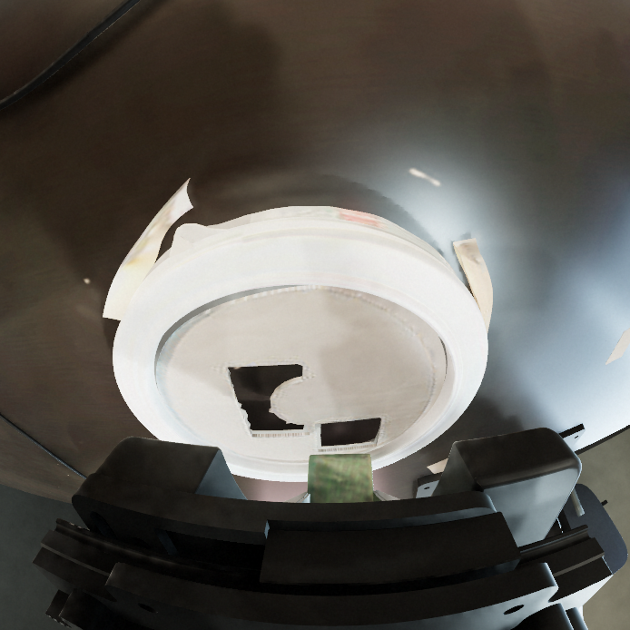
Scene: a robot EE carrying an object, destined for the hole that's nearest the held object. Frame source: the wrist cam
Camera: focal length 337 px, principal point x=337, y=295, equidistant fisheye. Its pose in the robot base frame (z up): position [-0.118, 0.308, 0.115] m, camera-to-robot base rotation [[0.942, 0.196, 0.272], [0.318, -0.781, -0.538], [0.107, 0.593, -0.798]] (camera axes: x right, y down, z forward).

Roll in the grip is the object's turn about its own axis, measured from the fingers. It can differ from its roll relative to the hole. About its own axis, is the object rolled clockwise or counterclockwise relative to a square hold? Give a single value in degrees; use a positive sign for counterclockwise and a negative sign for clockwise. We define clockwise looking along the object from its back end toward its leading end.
1
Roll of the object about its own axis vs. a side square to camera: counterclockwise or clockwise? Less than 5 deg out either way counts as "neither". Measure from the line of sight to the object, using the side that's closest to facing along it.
neither
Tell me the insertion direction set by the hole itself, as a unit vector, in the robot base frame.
[0.00, 0.00, -1.00]
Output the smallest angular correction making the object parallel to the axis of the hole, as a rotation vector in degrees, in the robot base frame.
[-7, 4, 0]
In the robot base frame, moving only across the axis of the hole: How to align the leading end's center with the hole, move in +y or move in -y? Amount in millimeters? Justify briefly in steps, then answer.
Move right ≈ 6.3 mm, along [0.92, 0.39, 0.00]
Move away from the camera ≈ 12.3 mm, along [0.39, -0.92, 0.00]
y: 6.3 × 0.39 + 12.3 × -0.92 = -8.9 mm
=> 8.9 mm -y
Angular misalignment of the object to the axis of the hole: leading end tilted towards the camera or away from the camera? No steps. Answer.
Towards
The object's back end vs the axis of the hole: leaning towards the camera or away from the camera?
Away
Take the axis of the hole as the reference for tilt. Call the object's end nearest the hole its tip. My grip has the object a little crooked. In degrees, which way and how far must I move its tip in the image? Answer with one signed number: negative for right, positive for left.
6°
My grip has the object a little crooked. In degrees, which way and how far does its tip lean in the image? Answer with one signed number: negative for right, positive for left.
-6°
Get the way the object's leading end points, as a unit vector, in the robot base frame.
[0.06, 0.12, -0.99]
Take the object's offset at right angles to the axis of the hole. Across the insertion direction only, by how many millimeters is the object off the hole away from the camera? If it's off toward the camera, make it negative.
-12.3 mm
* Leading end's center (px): x=340, y=463
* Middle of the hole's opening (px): x=348, y=436
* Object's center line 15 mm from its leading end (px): x=341, y=490
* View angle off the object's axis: 70 deg
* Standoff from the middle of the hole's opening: 22.2 mm
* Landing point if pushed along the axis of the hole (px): x=336, y=427
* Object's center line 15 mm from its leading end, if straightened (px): x=344, y=489
